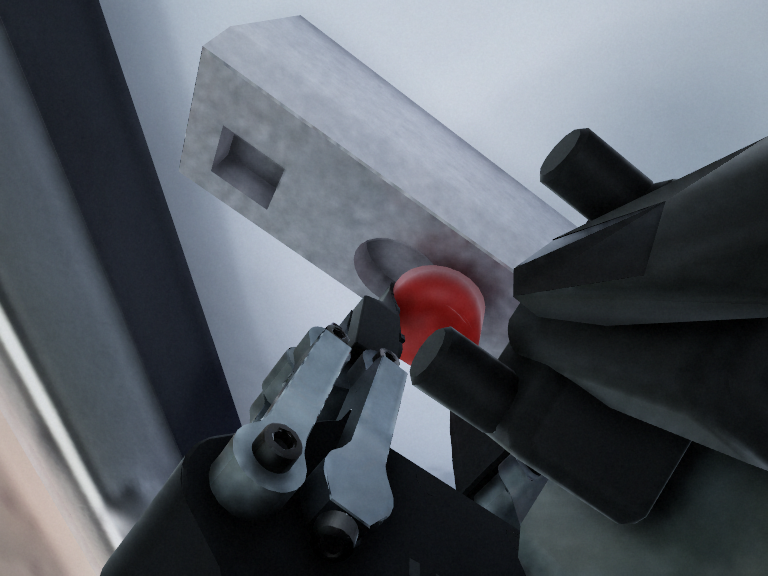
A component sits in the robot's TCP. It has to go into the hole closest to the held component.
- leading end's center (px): (437,303)
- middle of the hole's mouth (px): (397,275)
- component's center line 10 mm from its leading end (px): (432,323)
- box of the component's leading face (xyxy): [392, 265, 485, 338]
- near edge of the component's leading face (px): (456,270)
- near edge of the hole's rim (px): (411,245)
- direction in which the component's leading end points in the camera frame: [0.26, -0.60, 0.76]
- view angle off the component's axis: 40°
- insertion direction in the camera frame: [0.41, -0.69, 0.60]
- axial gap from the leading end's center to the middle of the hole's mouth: 5.8 mm
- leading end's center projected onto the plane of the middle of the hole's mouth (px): (443,291)

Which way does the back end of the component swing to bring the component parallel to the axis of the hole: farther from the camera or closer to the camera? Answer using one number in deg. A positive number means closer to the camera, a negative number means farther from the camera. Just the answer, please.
-12

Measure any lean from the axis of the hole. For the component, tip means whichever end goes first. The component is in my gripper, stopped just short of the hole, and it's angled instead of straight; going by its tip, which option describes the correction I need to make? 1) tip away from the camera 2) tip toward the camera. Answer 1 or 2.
2

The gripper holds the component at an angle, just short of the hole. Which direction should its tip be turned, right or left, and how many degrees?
Right, 6 degrees

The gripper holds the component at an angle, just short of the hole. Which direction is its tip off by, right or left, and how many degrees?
Left, 6 degrees
